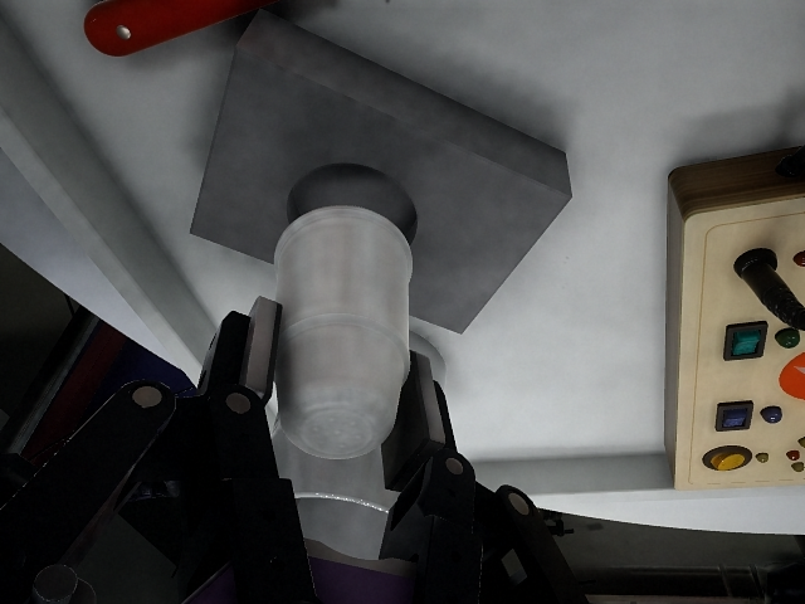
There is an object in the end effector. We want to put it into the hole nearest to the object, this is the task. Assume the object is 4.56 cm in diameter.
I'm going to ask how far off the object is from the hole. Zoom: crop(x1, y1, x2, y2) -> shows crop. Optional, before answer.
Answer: crop(120, 60, 590, 530)
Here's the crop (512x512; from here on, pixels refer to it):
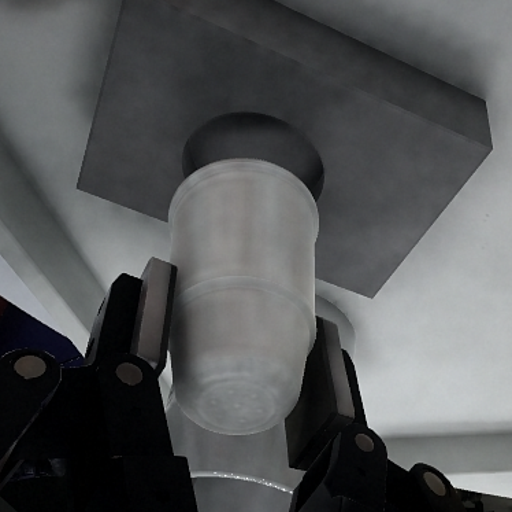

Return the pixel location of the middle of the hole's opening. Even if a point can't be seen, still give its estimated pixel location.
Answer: [252, 173]

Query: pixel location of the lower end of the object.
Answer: [244, 221]

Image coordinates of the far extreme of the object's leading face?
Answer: [232, 276]

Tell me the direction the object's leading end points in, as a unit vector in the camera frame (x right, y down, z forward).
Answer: [-0.05, -0.64, 0.77]

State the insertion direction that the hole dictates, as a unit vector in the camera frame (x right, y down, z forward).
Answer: [0.09, -0.71, 0.69]

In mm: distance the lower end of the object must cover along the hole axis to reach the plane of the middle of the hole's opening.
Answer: 27.2 mm

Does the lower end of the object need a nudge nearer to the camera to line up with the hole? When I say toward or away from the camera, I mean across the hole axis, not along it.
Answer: no

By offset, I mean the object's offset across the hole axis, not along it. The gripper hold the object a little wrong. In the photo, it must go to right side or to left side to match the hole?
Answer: Left side

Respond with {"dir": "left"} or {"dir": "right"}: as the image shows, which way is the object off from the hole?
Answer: {"dir": "right"}

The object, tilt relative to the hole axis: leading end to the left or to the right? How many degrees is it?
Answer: 6° left

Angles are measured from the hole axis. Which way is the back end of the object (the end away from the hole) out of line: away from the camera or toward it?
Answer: Toward it

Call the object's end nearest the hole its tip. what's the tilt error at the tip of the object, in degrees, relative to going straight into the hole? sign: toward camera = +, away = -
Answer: -8°
